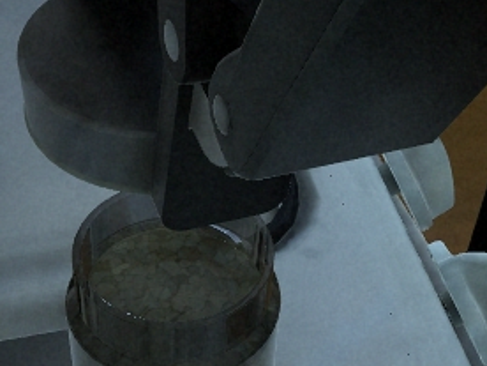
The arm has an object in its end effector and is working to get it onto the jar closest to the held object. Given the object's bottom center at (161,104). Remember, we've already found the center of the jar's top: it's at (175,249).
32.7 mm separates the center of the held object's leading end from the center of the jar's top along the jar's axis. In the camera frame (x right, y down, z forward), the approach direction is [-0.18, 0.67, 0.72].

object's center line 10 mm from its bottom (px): (157,60)
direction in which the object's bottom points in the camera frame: [-0.14, 0.68, 0.72]
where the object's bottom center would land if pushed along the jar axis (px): (163,228)
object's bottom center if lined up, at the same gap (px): (174,126)
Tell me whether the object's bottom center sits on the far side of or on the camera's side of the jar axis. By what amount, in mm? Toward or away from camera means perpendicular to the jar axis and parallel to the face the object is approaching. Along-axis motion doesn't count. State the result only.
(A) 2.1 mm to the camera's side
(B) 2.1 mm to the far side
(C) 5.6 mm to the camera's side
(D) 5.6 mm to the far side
D
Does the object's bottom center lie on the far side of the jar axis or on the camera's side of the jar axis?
far side
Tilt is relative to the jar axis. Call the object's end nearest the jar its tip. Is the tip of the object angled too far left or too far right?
Too far right
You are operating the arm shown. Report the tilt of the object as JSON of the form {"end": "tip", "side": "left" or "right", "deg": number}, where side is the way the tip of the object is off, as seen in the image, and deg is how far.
{"end": "tip", "side": "right", "deg": 2}
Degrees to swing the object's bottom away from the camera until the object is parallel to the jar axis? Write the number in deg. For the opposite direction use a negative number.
0
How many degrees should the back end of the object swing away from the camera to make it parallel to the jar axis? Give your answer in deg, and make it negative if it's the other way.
0
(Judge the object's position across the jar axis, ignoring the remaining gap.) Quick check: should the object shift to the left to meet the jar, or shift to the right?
It should shift to the right.
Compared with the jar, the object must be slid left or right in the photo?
Right
